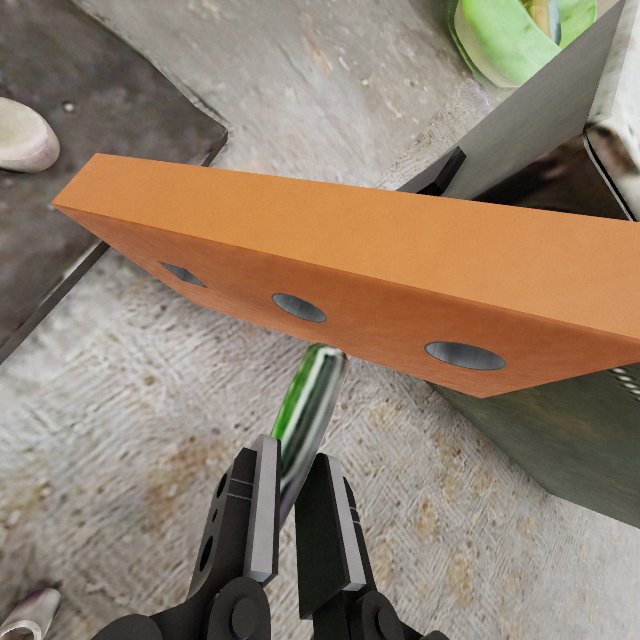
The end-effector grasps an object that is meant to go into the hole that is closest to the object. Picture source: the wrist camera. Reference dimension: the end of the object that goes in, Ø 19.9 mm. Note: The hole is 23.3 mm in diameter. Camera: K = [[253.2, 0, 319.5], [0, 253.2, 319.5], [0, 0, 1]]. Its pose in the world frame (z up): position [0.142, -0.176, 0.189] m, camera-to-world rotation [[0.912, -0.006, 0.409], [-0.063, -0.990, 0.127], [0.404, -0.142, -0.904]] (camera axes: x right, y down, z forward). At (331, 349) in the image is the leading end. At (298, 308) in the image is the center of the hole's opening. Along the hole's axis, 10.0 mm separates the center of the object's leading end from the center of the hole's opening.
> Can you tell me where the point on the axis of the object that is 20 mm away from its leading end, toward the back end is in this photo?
(313, 393)
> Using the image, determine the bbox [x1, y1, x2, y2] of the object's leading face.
[313, 340, 349, 357]
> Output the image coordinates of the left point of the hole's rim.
(273, 298)
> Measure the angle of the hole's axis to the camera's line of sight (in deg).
72
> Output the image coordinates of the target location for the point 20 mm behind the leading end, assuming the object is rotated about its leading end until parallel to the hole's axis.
(314, 394)
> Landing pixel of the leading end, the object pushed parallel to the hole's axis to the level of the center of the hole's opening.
(338, 328)
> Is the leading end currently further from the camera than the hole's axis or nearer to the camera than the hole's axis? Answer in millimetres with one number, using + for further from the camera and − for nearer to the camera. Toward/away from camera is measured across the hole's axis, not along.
4.7
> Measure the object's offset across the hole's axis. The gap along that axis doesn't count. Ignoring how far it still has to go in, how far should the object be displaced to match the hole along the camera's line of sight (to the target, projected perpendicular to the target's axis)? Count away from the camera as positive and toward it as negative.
-4.7 mm
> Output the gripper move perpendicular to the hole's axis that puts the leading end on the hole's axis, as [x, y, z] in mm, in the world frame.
[-17.6, 9.0, -1.7]
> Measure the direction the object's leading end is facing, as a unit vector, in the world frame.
[0.47, 0.88, 0.02]
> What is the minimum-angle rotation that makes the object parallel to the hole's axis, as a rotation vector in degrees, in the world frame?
[-1, 1, 1]
